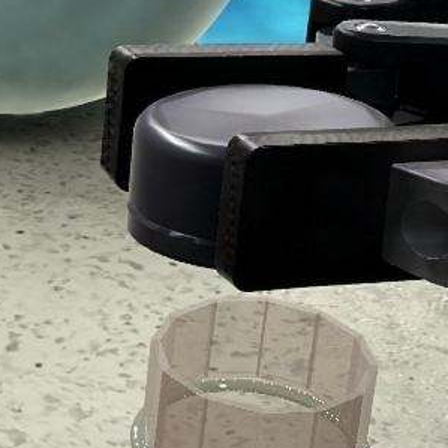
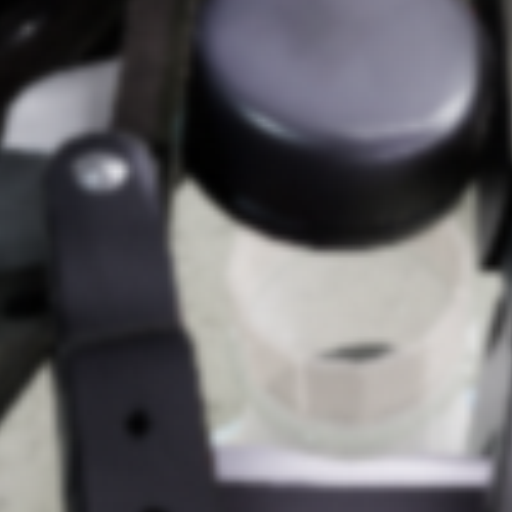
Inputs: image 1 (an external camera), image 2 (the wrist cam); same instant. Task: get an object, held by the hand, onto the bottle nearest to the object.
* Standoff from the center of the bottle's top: 24 mm

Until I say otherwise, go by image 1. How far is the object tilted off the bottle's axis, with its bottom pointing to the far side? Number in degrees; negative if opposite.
-8

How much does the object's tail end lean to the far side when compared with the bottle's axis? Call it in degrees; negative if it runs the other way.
8

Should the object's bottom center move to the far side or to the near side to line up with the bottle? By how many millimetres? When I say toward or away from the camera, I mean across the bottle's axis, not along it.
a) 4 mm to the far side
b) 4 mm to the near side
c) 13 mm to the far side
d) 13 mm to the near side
a
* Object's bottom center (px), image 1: [262, 228]
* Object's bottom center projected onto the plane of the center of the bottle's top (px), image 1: [244, 363]
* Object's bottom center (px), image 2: [329, 131]

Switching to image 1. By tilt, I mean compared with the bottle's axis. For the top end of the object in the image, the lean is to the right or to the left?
left

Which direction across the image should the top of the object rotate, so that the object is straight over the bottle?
Right
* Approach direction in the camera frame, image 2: [-0.02, 0.73, 0.68]
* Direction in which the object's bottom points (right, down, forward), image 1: [-0.02, 0.95, 0.31]
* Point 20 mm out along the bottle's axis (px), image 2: [347, 174]
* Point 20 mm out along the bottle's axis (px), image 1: [279, 240]
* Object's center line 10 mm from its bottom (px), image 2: [339, 79]
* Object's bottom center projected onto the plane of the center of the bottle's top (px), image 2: [333, 240]
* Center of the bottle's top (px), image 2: [350, 263]
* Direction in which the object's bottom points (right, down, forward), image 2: [-0.18, 0.73, 0.65]
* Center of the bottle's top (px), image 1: [264, 352]
